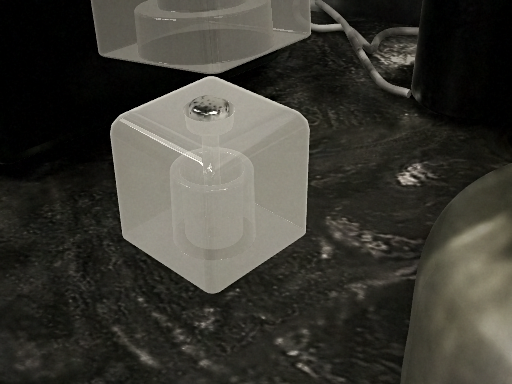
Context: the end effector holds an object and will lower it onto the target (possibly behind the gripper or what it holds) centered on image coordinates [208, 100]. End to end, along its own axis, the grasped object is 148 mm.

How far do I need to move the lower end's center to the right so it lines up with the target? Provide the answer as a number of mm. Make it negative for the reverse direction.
+0.1
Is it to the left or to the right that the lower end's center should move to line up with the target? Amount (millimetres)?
right, 0.1 mm
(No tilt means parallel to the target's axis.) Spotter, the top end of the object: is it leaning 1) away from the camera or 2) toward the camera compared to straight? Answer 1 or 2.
1
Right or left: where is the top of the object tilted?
left
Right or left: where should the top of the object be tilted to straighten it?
right
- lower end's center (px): x=206, y=45
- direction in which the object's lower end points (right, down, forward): [0.06, 0.91, 0.42]
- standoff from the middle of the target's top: 18.2 mm
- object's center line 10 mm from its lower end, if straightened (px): x=205, y=13
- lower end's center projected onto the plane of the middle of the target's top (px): x=208, y=100
